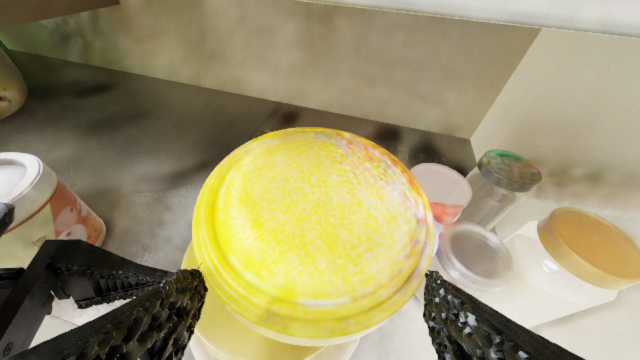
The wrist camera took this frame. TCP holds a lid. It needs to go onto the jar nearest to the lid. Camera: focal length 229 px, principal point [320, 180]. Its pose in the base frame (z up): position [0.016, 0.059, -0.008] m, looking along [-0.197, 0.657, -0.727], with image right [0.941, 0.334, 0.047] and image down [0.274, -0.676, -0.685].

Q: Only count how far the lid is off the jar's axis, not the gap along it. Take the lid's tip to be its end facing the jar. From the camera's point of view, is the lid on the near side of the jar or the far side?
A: The far side.
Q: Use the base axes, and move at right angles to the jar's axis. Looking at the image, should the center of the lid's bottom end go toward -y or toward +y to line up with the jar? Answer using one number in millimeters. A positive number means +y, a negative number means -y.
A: -17
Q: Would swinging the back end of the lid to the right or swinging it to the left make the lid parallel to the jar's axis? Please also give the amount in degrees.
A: Left, 0.8°
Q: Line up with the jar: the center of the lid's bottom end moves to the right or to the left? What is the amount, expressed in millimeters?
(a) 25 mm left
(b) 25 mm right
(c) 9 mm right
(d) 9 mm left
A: a
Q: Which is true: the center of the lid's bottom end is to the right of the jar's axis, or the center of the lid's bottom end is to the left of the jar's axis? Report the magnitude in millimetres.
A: Right, 25 mm
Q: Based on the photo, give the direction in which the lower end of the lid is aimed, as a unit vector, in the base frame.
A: [-0.04, 0.05, -1.00]
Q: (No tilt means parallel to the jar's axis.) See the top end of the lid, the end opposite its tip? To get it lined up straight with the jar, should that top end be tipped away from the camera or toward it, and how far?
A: Away from the camera, 3.7 degrees.
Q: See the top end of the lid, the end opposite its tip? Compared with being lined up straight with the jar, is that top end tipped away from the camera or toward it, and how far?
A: Toward the camera, 3.7 degrees.
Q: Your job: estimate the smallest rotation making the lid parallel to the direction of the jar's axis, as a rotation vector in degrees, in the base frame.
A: [-3, -2, 0]
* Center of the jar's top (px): [273, 251]
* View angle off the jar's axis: 27.0°
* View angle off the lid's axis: 30.6°
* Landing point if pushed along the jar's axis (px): [314, 237]
